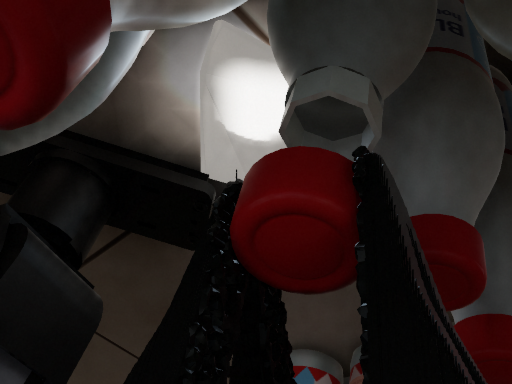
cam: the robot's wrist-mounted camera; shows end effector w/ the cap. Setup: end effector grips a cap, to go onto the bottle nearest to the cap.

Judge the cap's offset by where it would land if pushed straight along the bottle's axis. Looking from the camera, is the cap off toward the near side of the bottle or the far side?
Far side

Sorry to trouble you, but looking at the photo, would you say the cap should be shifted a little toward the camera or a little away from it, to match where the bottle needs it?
toward

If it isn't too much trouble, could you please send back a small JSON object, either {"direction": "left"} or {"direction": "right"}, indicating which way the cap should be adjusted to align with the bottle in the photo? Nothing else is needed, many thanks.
{"direction": "right"}

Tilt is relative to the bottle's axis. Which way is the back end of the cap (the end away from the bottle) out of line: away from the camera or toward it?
Toward it
